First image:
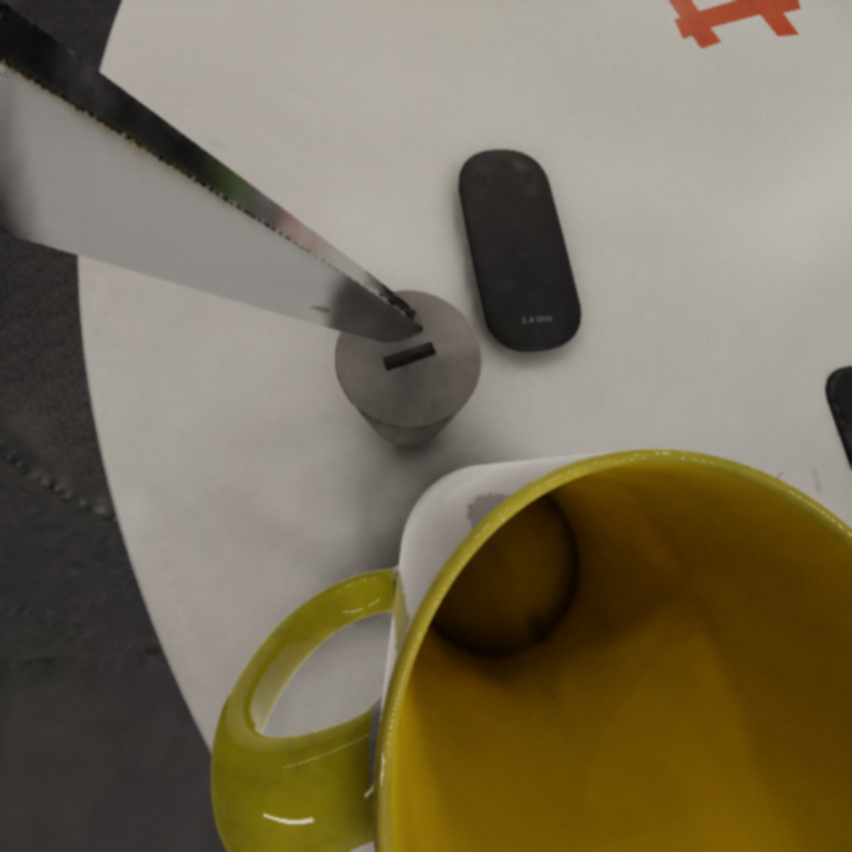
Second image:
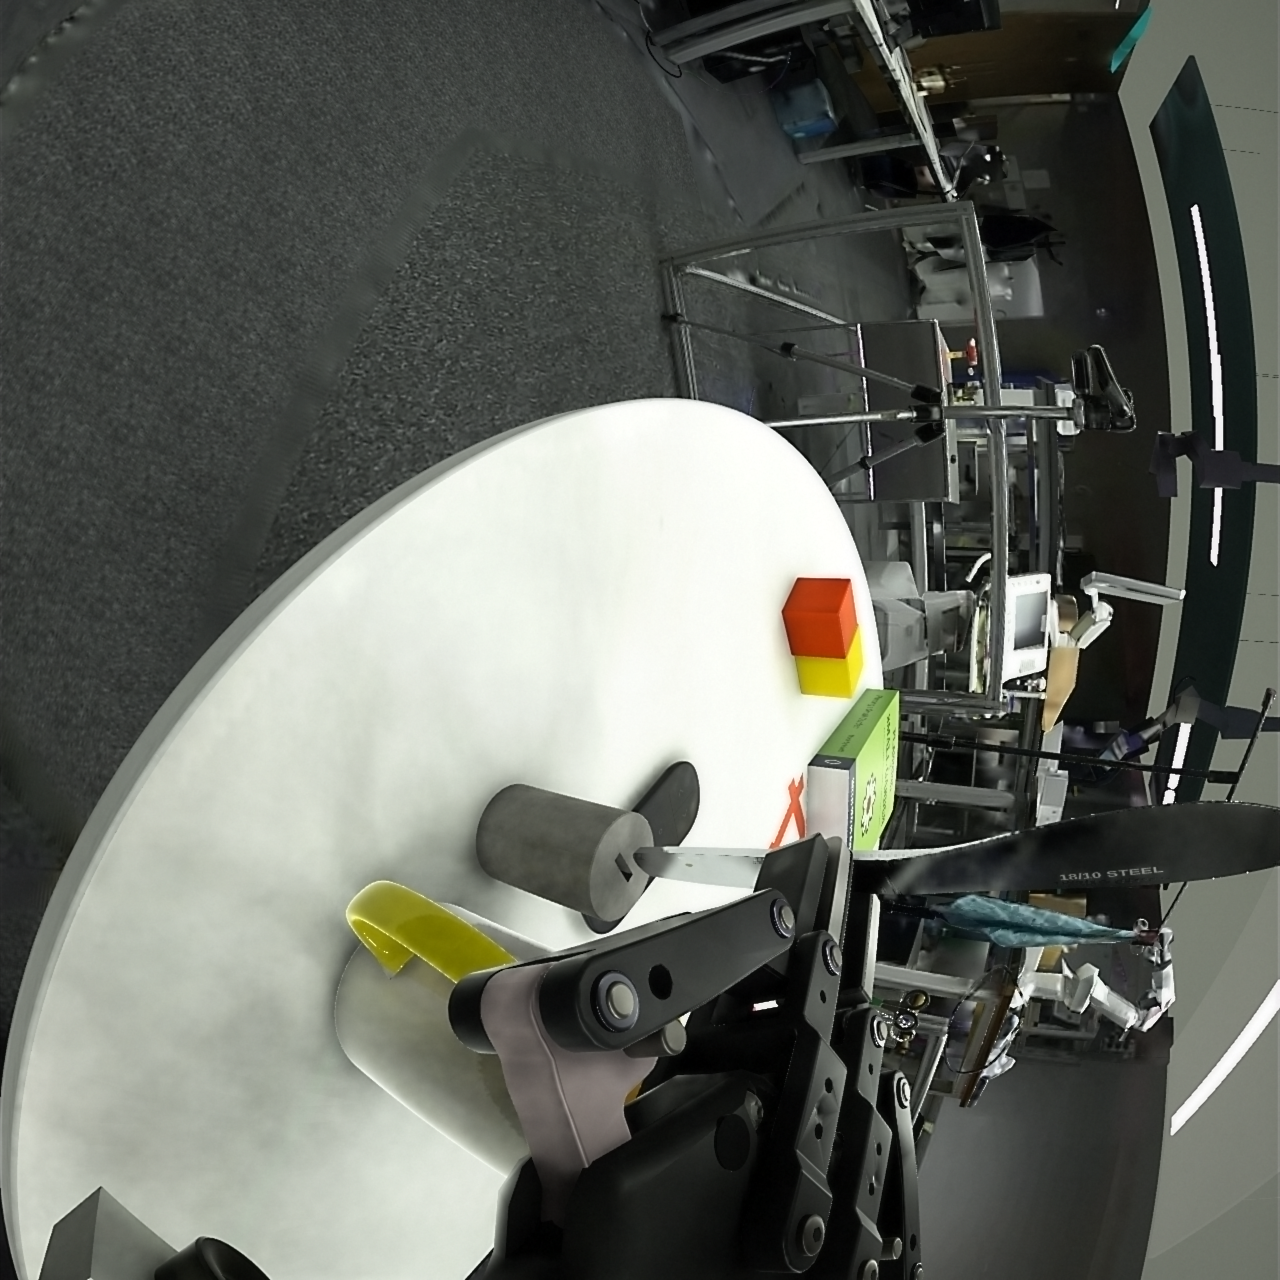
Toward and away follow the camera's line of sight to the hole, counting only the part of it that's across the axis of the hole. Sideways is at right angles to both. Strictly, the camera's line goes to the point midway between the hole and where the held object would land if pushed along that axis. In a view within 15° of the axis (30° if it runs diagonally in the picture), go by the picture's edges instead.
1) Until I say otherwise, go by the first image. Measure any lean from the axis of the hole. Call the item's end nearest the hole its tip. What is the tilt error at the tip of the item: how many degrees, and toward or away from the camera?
18° away from the camera
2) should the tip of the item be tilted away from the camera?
no
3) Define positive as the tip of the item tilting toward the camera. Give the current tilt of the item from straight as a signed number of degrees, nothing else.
-18
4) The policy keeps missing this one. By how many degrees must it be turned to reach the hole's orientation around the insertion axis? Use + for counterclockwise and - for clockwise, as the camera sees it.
9°
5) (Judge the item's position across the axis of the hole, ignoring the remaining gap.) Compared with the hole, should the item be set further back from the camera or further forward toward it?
Further forward
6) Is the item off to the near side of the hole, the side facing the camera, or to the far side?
far
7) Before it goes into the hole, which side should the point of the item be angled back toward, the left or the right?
It should be angled back toward the left.
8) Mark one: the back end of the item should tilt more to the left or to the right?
right
